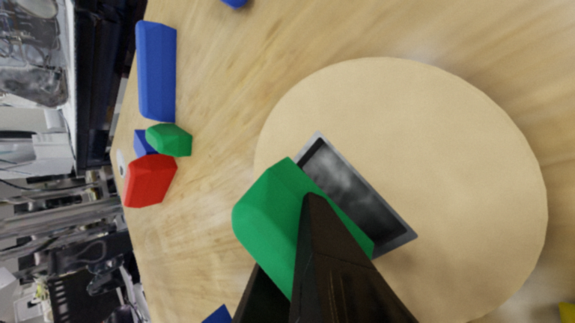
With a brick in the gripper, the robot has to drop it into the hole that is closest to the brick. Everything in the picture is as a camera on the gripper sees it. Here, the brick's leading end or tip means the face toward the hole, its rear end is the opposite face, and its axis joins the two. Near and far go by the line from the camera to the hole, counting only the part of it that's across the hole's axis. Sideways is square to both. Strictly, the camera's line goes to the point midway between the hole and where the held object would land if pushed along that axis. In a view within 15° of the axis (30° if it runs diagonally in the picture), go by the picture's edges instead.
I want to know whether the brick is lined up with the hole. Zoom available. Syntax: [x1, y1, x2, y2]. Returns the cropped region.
[210, 70, 460, 320]
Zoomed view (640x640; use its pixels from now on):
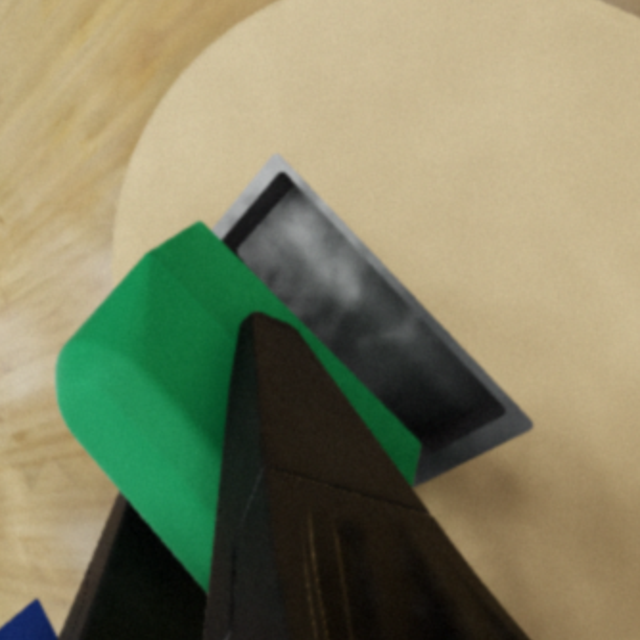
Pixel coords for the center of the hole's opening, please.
(328, 321)
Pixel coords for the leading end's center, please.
(262, 360)
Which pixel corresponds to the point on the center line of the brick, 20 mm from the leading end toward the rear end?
(219, 418)
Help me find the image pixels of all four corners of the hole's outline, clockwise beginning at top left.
(281, 169), (509, 412), (377, 481), (204, 259)
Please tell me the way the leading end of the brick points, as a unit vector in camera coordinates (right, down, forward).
[0.52, -0.35, 0.78]
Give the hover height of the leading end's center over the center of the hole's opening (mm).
11 mm
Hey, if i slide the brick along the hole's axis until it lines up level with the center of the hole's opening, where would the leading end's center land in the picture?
(284, 346)
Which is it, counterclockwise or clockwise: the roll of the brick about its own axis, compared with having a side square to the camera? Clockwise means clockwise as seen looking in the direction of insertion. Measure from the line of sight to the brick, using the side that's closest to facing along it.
clockwise
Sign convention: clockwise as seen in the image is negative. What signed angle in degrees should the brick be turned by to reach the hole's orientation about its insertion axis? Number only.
2
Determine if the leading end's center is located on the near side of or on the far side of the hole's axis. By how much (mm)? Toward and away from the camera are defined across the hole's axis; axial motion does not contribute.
far side, 14 mm
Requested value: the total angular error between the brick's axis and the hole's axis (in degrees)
14°
